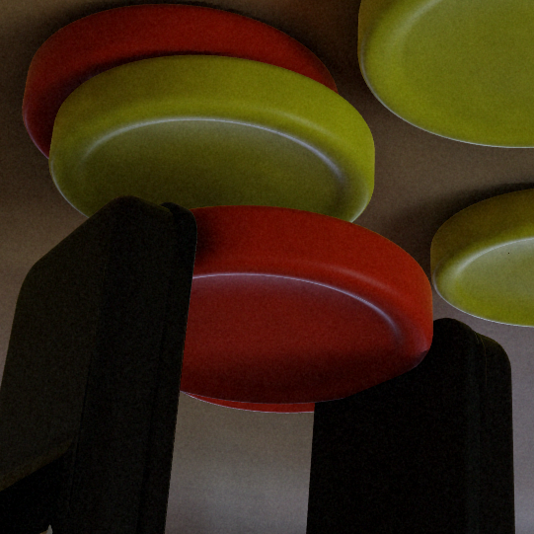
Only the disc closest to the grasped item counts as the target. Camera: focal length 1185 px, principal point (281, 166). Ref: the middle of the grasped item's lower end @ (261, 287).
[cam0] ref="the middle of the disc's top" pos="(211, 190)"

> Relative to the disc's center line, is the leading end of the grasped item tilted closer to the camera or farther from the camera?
farther
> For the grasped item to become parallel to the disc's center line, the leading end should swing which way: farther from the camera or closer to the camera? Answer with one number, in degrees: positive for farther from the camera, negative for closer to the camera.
-4
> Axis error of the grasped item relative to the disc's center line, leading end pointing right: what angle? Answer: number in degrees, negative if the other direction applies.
1
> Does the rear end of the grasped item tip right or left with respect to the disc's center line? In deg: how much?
1° left
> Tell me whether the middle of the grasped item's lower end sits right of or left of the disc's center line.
right
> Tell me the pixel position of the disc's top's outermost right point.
(374, 202)
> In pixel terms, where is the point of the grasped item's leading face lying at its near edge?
(271, 200)
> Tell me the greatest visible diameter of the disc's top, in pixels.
327
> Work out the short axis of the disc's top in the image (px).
150
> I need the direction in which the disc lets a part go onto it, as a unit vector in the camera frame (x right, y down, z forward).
[0.05, -0.88, 0.48]
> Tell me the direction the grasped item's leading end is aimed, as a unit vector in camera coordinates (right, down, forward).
[0.05, -0.84, 0.54]
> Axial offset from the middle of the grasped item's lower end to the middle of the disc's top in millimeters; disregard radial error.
10.0 mm
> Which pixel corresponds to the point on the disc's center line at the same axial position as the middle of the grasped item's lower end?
(203, 284)
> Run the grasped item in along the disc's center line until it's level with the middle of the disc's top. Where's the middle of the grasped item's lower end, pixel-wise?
(266, 192)
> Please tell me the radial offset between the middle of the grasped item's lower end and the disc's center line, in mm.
5.4
